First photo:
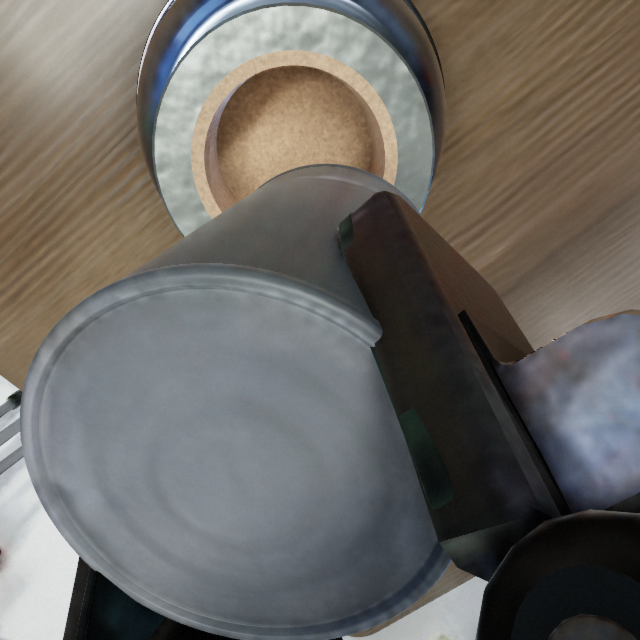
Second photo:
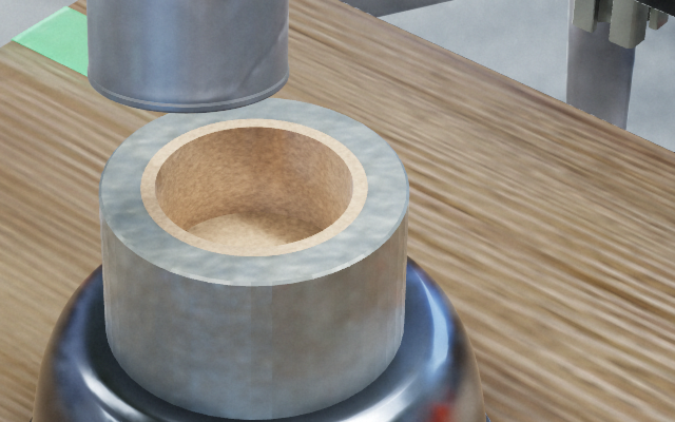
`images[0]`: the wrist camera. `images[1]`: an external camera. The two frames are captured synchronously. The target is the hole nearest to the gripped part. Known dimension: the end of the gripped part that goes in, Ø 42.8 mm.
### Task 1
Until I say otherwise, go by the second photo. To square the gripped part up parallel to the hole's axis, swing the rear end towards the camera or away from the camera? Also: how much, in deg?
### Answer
12.3° towards

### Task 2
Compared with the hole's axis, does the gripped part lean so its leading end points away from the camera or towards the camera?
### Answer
Towards

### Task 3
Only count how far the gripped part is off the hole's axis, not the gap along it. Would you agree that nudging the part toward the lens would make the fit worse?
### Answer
Yes

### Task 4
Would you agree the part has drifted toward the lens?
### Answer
Yes

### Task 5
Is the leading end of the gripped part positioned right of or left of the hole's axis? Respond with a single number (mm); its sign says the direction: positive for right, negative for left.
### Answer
-13.9

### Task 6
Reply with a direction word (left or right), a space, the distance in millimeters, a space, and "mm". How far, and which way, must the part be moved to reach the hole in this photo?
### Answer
right 13.9 mm
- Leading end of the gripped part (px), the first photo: [328, 273]
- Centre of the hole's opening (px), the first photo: [295, 164]
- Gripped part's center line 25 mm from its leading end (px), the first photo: [305, 323]
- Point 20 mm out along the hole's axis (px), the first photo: [296, 181]
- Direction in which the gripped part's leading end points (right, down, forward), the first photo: [0.16, -0.39, 0.91]
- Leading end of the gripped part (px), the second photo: [188, 75]
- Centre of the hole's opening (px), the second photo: [254, 185]
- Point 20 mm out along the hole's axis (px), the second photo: [253, 112]
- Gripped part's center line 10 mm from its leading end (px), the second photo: [188, 31]
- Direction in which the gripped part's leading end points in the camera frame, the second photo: [-0.01, 0.90, 0.43]
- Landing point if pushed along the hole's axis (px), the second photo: [191, 208]
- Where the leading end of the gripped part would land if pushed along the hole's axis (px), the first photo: [319, 224]
